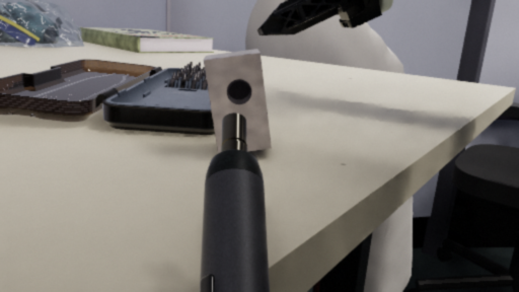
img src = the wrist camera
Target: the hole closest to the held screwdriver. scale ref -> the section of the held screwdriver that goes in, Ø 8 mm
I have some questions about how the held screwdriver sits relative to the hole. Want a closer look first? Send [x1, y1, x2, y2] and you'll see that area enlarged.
[110, 0, 330, 220]
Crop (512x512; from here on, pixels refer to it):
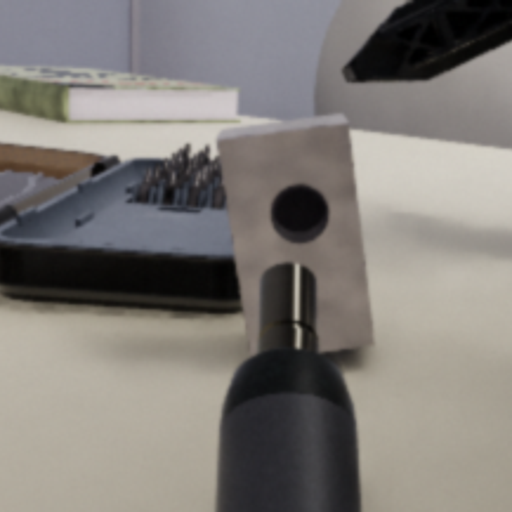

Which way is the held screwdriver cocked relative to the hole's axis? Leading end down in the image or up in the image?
Up

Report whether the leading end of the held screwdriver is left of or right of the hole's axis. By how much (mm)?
Left, 3.4 mm

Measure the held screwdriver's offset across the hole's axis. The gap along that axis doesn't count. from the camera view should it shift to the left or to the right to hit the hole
to the right

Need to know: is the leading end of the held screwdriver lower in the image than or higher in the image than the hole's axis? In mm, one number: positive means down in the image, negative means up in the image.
-8.3

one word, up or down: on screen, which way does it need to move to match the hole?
down
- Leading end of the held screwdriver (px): [287, 280]
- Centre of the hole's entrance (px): [299, 214]
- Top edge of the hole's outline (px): [299, 184]
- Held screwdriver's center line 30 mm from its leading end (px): [288, 472]
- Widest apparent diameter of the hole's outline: 59 px
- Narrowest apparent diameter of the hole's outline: 58 px
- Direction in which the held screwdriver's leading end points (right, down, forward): [-0.04, -0.77, 0.64]
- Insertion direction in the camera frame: [-0.06, -0.28, 0.96]
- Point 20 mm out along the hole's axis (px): [301, 230]
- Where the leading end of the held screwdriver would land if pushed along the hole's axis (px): [284, 178]
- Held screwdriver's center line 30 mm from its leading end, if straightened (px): [290, 345]
